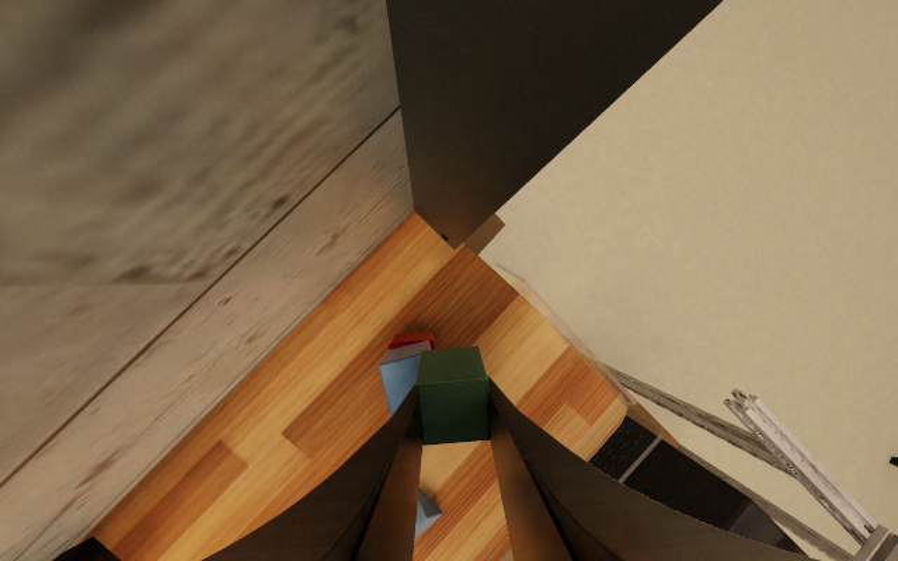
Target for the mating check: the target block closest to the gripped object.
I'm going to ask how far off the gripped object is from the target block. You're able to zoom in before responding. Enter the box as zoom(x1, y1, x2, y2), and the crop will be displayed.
zoom(320, 300, 540, 520)
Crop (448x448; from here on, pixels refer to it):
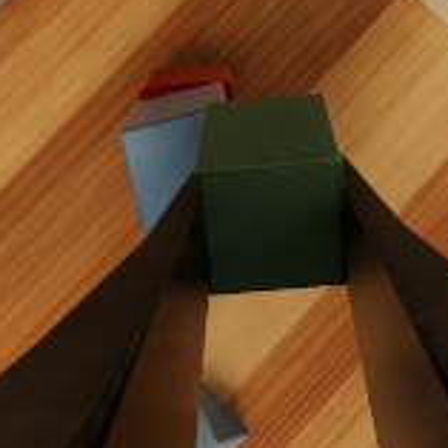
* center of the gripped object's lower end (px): (269, 148)
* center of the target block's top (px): (183, 170)
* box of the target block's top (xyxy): [117, 104, 248, 237]
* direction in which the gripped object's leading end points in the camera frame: [-0.02, -0.22, 0.98]
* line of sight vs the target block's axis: 22°
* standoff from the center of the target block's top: 12.9 mm
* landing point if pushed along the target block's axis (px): (264, 132)
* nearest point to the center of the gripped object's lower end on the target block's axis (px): (180, 191)
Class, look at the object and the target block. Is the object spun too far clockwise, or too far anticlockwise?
clockwise
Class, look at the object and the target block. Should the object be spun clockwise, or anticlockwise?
anticlockwise
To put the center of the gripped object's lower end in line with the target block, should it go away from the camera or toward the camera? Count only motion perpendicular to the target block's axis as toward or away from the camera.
away
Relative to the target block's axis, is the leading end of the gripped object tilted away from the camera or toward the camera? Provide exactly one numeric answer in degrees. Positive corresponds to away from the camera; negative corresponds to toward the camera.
-12
